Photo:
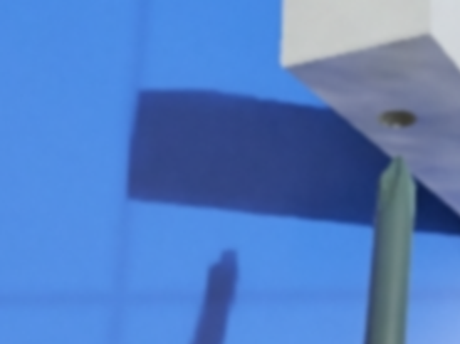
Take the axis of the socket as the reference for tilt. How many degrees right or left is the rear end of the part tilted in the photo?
4° left.
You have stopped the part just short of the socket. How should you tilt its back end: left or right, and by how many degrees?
Right, 4°
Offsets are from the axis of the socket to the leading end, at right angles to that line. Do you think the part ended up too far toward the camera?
Yes
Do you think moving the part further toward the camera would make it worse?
Yes
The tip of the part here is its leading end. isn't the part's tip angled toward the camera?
no
